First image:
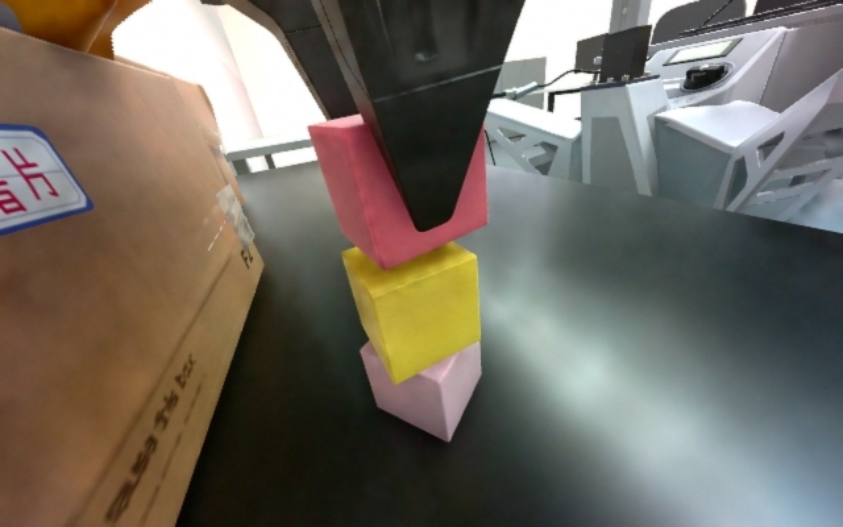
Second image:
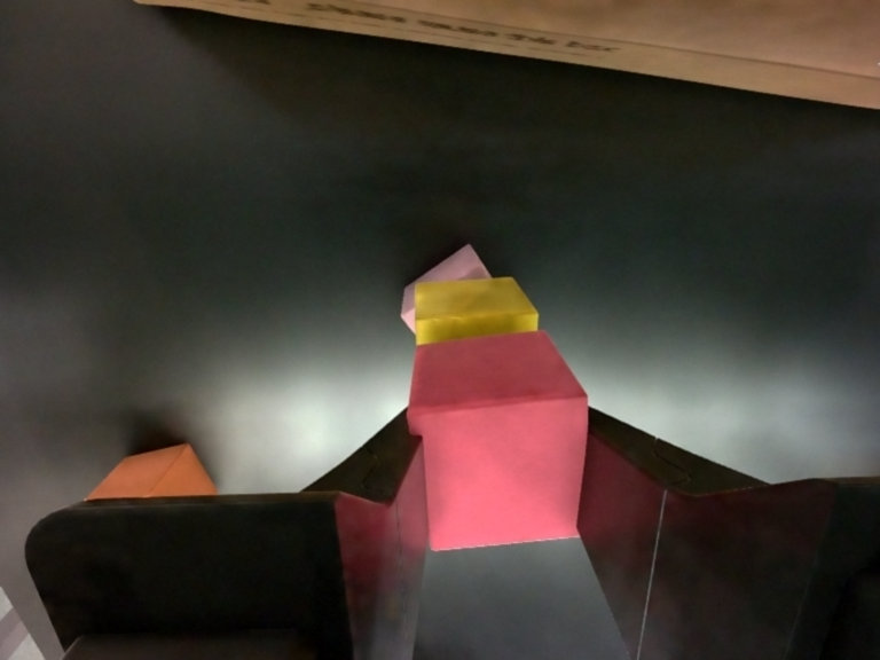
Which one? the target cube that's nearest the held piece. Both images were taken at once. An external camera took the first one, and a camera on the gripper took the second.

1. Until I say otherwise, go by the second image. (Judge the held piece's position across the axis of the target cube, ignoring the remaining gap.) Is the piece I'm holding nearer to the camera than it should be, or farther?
It's farther than it should be.
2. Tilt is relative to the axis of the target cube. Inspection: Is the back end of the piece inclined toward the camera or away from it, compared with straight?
The back end is inclined 3° toward the camera.
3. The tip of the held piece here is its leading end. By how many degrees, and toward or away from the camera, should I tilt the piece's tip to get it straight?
3 degrees, toward the camera.
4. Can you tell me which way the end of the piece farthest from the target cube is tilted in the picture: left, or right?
Left
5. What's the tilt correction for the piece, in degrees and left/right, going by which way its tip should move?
2° left
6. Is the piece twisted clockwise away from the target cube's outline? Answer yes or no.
No
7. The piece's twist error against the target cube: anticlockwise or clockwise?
The twist error is anticlockwise.
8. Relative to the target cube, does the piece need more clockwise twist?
Yes.
